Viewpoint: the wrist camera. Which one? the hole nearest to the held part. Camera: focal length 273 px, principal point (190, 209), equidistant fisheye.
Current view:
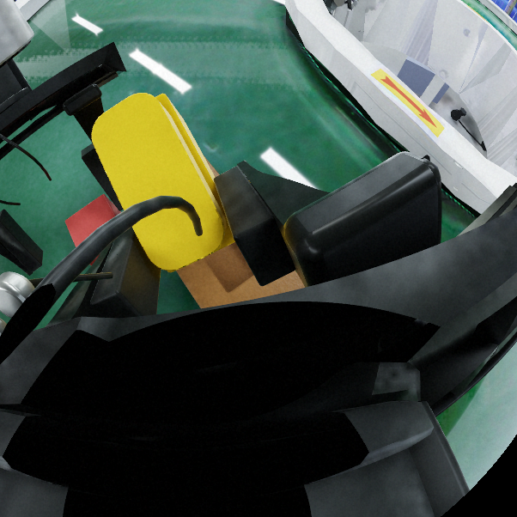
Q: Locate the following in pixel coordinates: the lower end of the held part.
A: (184, 185)

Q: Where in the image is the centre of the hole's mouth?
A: (219, 235)

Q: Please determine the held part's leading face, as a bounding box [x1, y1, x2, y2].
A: [132, 117, 240, 253]

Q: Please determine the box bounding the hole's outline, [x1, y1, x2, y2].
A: [170, 183, 271, 293]

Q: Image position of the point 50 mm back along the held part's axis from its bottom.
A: (156, 179)

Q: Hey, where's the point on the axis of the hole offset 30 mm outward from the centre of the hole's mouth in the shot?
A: (217, 219)

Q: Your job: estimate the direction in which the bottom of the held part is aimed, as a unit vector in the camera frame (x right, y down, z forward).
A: [0.16, -0.05, 0.99]

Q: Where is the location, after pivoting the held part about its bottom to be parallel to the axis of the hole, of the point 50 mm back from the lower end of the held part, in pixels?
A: (164, 122)

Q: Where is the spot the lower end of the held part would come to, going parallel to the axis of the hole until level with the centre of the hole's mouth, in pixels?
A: (193, 212)

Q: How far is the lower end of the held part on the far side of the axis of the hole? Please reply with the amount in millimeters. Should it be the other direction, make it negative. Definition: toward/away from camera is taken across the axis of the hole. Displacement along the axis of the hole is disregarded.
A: +19

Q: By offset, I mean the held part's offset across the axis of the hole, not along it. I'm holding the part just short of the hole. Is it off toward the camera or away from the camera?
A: It's off away from the camera.

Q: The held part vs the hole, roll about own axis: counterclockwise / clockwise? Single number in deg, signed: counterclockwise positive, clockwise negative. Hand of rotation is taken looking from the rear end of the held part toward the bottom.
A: -9

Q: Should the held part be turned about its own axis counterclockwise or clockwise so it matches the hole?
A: counterclockwise

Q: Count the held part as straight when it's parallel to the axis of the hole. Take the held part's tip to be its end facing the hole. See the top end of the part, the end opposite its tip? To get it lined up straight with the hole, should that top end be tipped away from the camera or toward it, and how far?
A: Away from the camera, 23 degrees.

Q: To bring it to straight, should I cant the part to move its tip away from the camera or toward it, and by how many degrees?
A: Tip toward the camera, 23°

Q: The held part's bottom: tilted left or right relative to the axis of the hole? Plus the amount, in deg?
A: right, 7 degrees

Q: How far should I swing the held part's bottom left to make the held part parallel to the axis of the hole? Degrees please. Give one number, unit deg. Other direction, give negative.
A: +7
